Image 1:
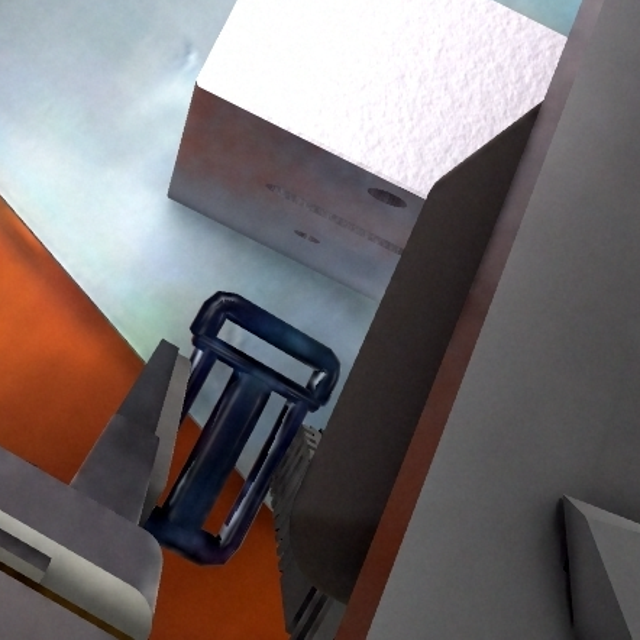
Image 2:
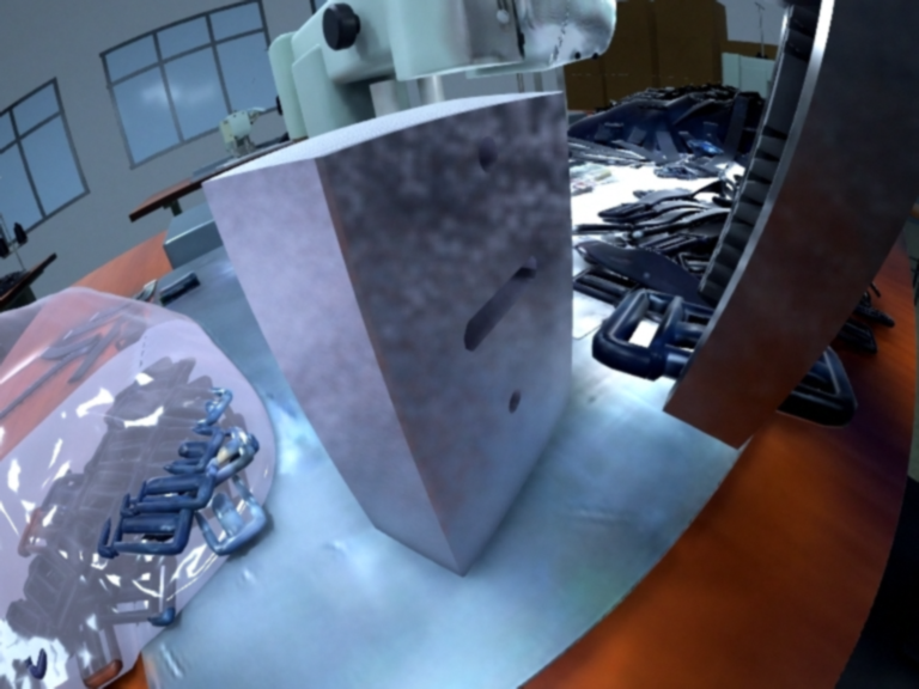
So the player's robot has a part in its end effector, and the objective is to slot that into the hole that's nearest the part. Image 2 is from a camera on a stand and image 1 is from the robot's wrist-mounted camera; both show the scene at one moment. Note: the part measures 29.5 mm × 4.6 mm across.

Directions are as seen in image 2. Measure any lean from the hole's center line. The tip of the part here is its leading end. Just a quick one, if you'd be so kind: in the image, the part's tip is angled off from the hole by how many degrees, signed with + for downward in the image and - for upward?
-2°
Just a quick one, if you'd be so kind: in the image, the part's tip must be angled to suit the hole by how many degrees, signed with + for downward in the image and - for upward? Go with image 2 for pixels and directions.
+2°
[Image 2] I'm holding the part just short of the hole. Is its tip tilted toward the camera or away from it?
Away from the camera.
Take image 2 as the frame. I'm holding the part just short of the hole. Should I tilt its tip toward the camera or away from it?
Toward the camera.
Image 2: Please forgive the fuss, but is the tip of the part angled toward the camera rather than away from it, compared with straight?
No
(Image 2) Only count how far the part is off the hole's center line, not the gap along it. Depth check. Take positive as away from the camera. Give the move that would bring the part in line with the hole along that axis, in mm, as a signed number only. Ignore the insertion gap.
+2.9
